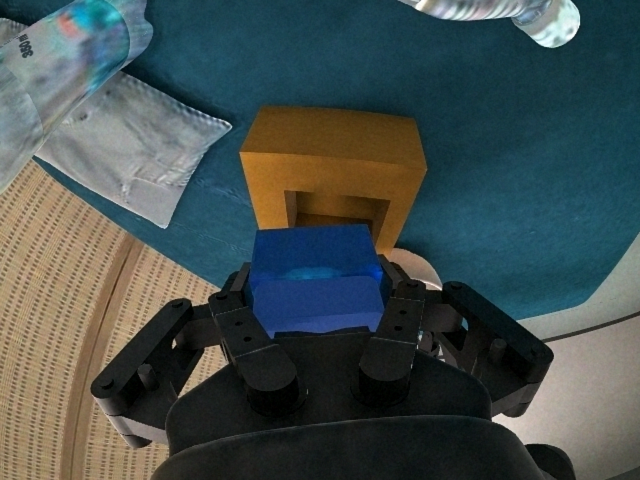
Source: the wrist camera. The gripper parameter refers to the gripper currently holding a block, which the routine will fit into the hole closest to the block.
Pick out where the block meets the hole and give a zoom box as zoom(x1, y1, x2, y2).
zoom(180, 130, 450, 400)
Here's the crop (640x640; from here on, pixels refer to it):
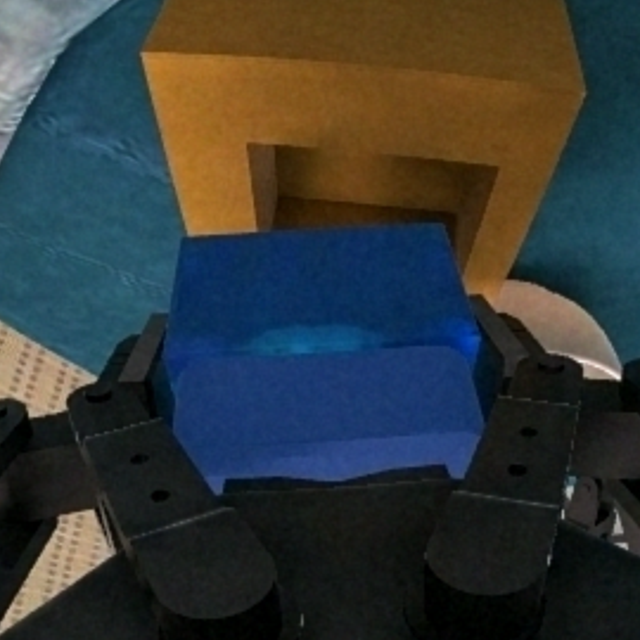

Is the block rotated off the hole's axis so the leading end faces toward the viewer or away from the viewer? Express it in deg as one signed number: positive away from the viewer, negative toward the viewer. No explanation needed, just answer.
19

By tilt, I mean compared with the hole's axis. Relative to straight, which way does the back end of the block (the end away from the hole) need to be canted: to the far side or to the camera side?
Far side

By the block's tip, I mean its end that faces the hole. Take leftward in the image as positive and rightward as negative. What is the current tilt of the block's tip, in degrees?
9°

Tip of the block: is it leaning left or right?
Left.

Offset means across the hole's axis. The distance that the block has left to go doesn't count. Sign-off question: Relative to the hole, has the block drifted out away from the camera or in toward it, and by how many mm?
In toward the camera, 5 mm

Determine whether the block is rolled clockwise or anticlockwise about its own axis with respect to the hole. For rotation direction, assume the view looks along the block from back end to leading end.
anticlockwise
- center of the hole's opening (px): [365, 227]
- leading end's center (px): [316, 325]
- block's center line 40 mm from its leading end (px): [326, 451]
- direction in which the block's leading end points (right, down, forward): [-0.07, -0.64, 0.77]

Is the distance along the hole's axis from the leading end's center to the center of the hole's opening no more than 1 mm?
no
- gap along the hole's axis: 36 mm
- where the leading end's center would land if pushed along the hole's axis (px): [330, 214]
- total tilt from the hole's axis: 21°
